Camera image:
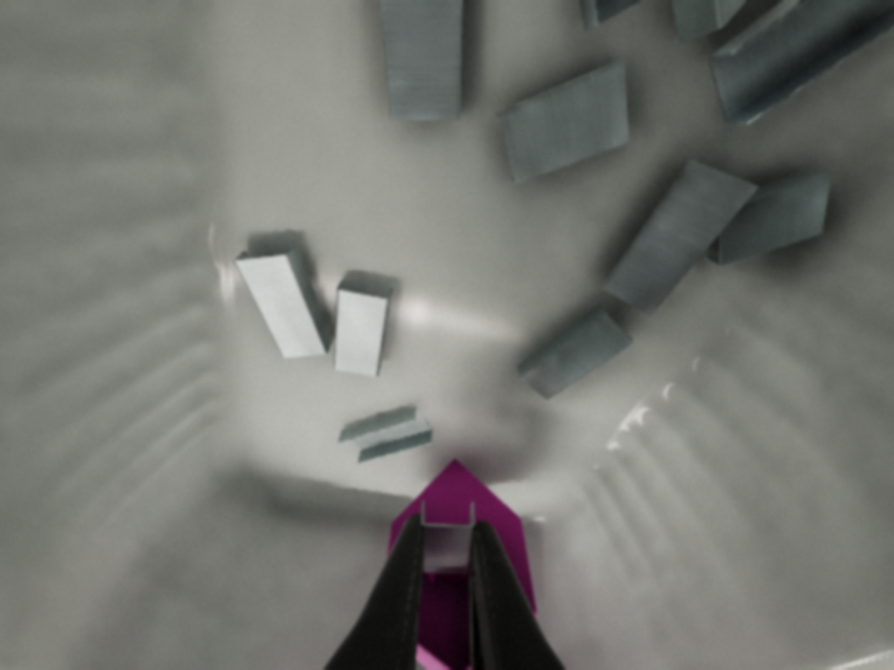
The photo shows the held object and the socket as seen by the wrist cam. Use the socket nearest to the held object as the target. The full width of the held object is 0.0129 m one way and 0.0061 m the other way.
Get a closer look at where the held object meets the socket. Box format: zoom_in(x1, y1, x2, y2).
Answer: zoom_in(330, 450, 510, 630)
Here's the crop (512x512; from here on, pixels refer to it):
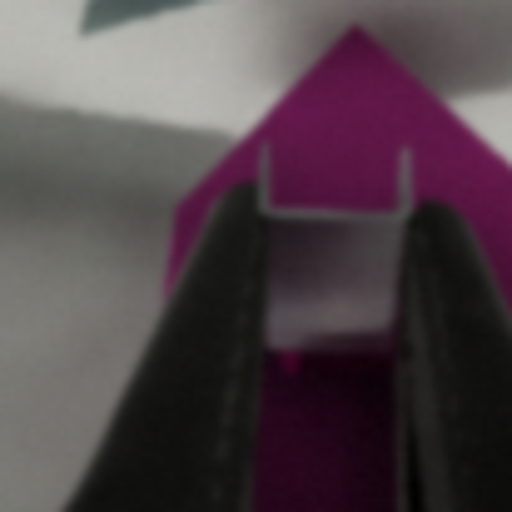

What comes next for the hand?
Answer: Tilt the held object's back end 5.3 degrees left and 2.1 degrees away from the camera, pivoting on its leading end. Move the held object 3 mm right. Then guide it straight in.

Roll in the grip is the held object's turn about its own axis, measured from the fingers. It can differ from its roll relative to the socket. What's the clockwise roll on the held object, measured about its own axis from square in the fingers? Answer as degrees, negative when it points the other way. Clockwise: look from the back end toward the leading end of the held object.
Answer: -0.1

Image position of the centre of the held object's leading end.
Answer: (329, 317)

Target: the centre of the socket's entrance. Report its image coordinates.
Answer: (359, 318)

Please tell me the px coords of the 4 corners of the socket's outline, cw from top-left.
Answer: (283, 271), (434, 266), (441, 369), (279, 373)

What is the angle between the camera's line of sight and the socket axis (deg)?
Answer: 21.2 degrees

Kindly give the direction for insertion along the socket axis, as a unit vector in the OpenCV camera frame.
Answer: [0.08, 0.82, 0.57]

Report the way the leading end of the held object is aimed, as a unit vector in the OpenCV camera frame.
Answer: [-0.02, 0.81, 0.59]

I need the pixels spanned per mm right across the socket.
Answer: 9.6

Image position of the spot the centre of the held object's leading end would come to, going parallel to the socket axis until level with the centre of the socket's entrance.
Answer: (330, 321)

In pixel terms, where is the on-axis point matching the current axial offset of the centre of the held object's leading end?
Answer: (358, 314)
